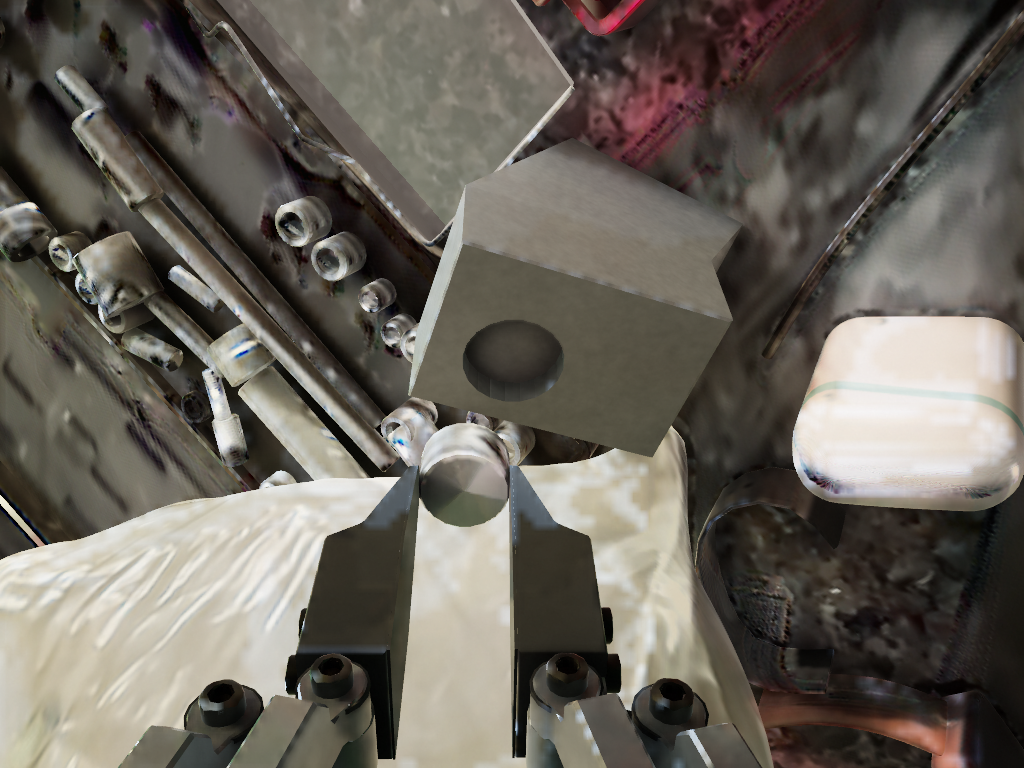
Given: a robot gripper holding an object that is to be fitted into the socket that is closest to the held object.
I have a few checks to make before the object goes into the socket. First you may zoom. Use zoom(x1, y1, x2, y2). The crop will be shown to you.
zoom(350, 320, 630, 600)
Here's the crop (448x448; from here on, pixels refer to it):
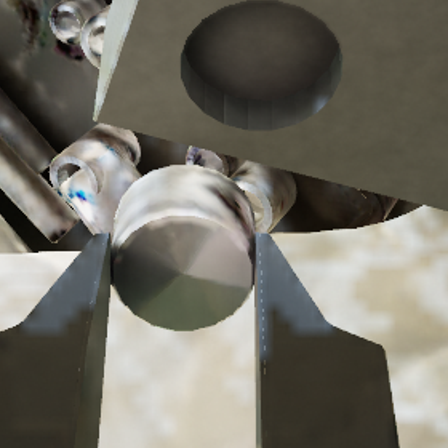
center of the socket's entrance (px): [261, 67]
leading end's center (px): [185, 222]
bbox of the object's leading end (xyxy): [115, 162, 254, 280]
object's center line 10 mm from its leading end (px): [183, 265]
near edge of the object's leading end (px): [185, 161]
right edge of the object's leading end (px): [255, 223]
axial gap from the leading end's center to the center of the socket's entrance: 24.1 mm
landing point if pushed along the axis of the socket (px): [190, 108]
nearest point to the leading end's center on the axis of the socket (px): [263, 179]
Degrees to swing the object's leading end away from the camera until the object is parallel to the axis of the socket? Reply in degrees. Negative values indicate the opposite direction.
-11
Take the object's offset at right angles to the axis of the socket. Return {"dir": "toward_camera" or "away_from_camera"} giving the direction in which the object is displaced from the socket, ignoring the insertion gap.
{"dir": "away_from_camera"}
